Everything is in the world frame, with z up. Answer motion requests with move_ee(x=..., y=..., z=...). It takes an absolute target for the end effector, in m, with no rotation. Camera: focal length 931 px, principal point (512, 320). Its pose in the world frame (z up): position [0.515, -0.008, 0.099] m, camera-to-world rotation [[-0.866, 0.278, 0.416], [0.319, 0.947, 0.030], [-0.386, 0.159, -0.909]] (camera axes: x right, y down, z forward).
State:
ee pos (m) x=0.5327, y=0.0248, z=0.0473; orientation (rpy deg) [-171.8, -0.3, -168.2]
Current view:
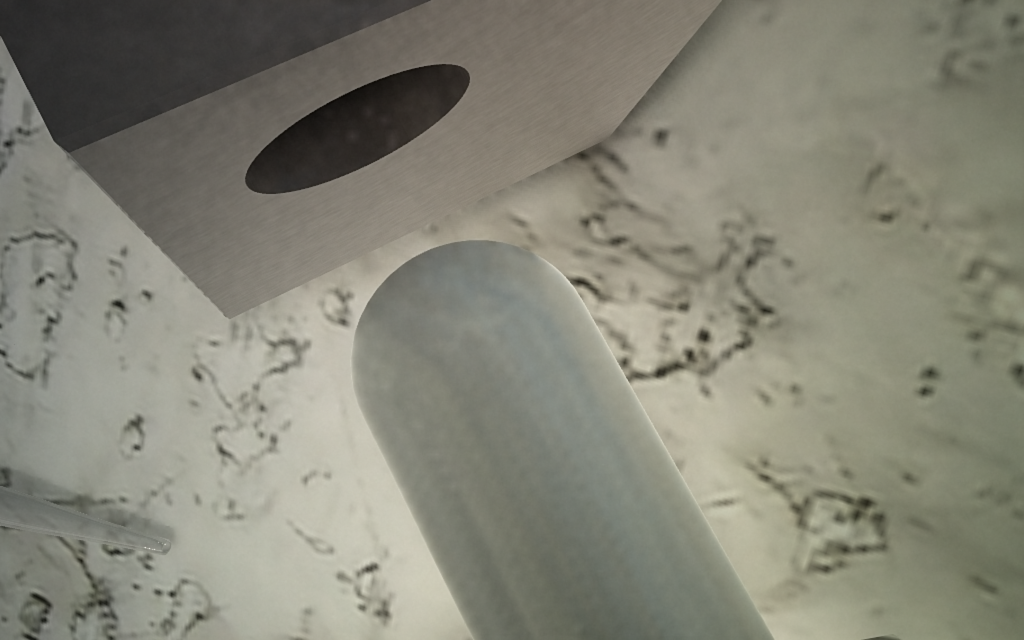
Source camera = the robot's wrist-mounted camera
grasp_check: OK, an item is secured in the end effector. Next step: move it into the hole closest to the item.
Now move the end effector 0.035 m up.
move_ee(x=0.5327, y=0.0248, z=0.0823)
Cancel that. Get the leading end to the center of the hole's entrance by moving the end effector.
move_ee(x=0.5360, y=0.0162, z=0.0434)
